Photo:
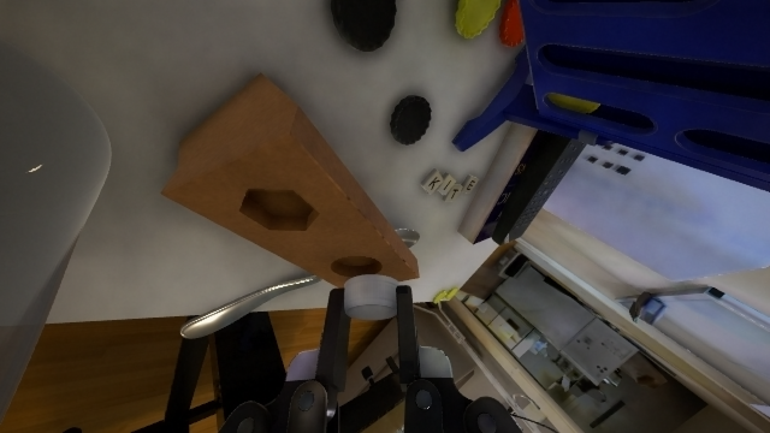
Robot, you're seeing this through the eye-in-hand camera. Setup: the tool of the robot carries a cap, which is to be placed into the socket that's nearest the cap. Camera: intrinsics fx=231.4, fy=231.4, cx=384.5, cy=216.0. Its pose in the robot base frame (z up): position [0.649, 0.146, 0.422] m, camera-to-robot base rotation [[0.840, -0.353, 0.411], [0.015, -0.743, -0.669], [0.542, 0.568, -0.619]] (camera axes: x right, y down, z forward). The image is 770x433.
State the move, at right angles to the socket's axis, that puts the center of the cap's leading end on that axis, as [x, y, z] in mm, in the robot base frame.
[-6.7, -11.8, -6.8]

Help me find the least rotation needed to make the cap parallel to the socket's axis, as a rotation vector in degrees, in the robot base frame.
[2, 2, 2]

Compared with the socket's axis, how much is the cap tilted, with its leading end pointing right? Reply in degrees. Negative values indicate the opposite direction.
2

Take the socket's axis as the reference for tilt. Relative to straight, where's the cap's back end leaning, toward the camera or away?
It's leaning toward the camera.

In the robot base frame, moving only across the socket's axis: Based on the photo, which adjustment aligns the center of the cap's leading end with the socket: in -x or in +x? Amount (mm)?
-x, 6.7 mm

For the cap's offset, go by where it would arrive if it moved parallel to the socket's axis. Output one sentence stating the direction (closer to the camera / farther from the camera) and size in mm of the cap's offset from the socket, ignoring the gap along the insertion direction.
The cap is 12.6 mm closer to the camera.

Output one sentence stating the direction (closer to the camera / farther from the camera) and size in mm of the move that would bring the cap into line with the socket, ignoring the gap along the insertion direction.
Move it 12.6 mm farther from the camera.
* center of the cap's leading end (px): (372, 286)
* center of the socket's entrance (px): (356, 267)
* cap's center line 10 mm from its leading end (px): (371, 306)
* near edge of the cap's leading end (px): (373, 274)
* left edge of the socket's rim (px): (330, 268)
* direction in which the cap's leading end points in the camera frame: [-0.01, -0.78, 0.63]
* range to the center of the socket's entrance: 14.0 cm
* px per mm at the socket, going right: 1.7
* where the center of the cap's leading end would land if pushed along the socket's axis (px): (371, 258)
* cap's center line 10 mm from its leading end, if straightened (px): (372, 306)
